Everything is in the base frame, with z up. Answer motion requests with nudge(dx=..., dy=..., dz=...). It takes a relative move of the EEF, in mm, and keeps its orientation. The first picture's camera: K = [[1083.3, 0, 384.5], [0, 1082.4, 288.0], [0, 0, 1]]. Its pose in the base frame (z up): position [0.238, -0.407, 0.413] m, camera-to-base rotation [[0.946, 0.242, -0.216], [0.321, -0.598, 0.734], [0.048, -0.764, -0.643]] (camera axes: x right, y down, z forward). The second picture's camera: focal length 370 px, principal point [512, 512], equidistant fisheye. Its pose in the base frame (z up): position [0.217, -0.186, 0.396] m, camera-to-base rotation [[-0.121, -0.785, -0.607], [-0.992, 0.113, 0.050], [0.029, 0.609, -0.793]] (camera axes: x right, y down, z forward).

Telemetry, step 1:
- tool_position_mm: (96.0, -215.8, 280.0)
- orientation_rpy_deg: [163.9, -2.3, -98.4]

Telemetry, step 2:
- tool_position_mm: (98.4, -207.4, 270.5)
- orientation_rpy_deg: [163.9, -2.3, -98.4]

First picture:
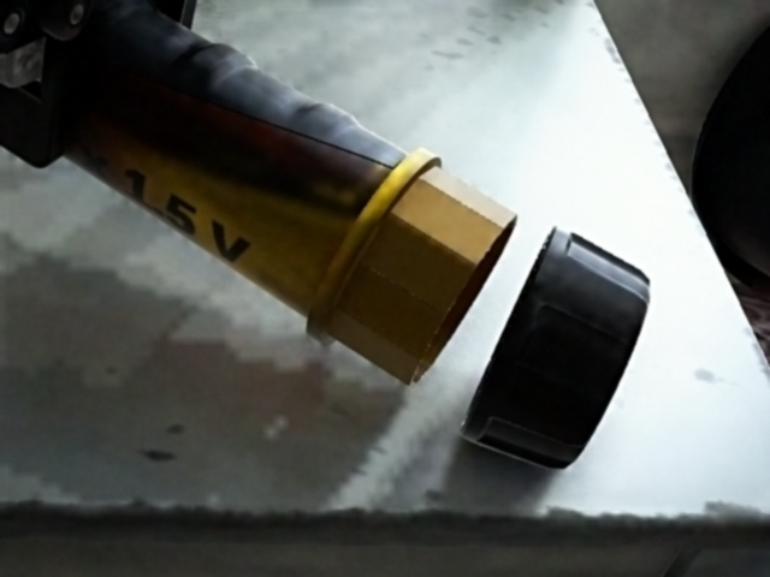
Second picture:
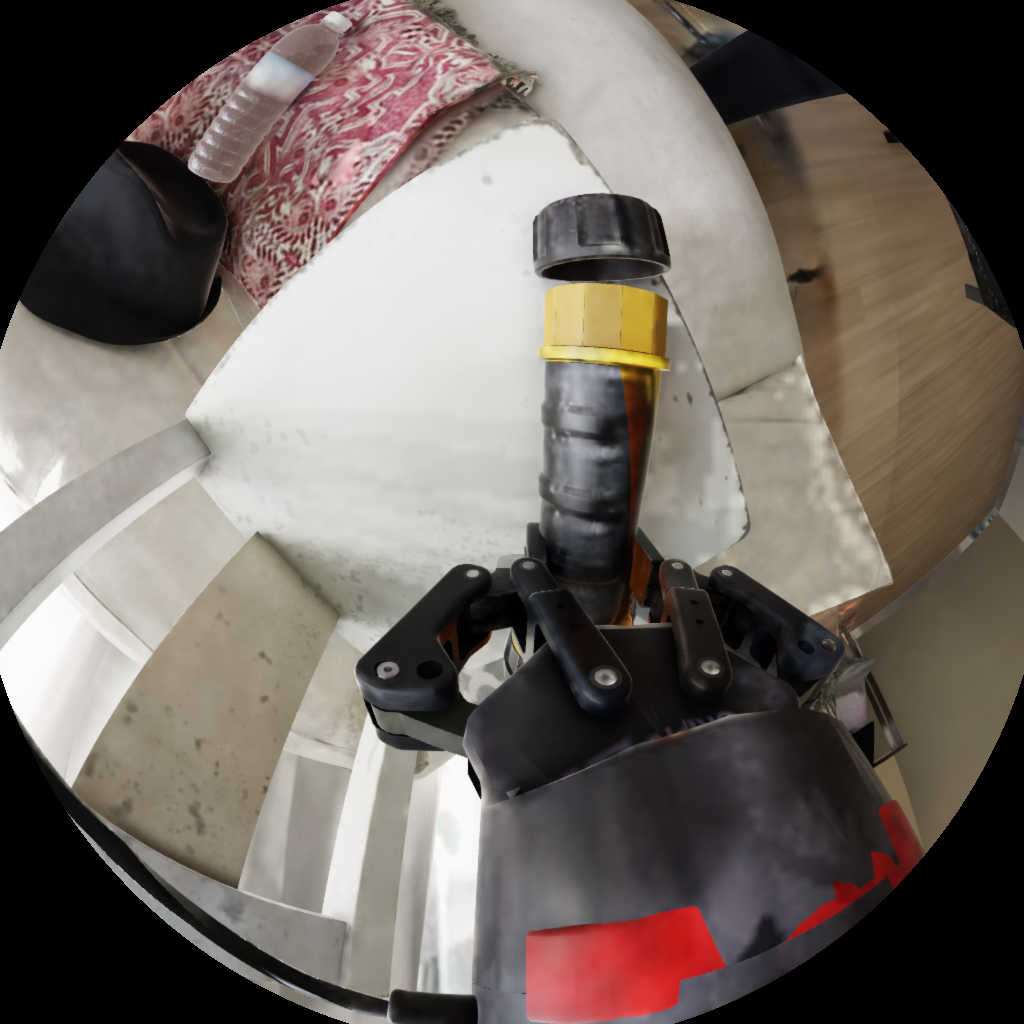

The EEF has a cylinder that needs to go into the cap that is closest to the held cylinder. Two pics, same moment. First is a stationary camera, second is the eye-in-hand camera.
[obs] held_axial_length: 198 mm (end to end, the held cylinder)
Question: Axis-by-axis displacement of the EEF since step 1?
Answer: (2.4, 8.4, -9.5)
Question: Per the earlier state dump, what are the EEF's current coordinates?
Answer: (98.4, -207.4, 270.5)
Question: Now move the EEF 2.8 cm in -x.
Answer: nudge(dx=-28.0, dy=0.0, dz=0.0)
